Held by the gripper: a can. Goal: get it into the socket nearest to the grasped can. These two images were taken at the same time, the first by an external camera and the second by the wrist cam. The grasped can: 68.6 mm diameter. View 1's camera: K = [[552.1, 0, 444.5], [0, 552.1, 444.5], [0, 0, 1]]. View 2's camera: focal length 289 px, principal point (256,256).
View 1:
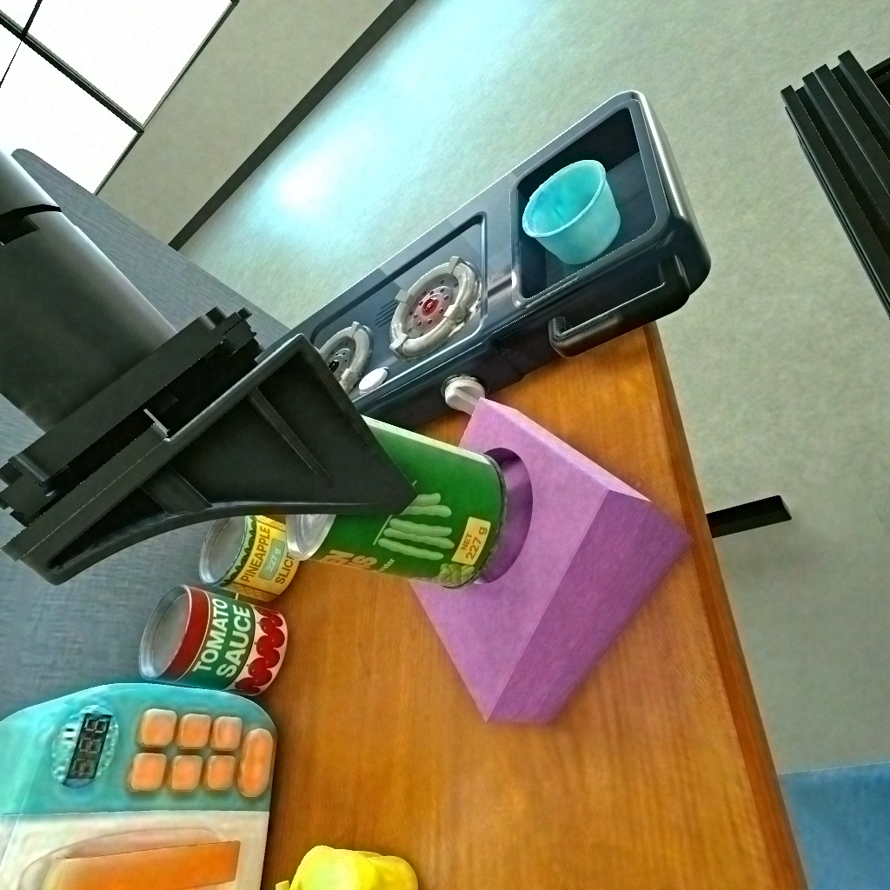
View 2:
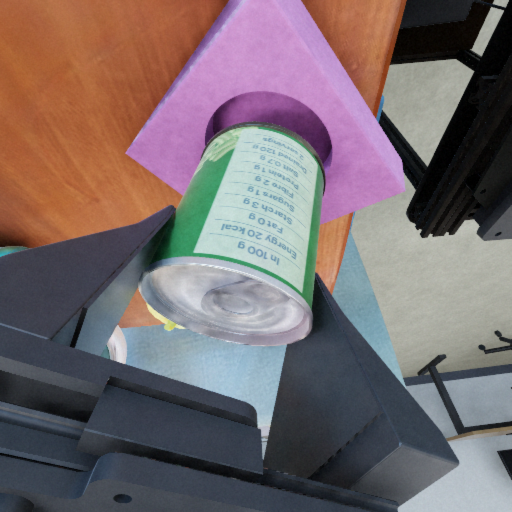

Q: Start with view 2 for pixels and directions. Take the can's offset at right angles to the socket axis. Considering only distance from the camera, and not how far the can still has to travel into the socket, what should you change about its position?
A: Move it closer to the camera
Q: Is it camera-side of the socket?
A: No.
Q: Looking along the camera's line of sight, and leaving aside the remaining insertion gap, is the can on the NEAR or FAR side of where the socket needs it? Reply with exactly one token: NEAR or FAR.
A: FAR
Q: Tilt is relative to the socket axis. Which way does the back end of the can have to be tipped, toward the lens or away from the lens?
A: Away from the lens
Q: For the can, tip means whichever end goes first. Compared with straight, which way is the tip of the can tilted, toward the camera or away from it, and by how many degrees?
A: Away from the camera, 2°
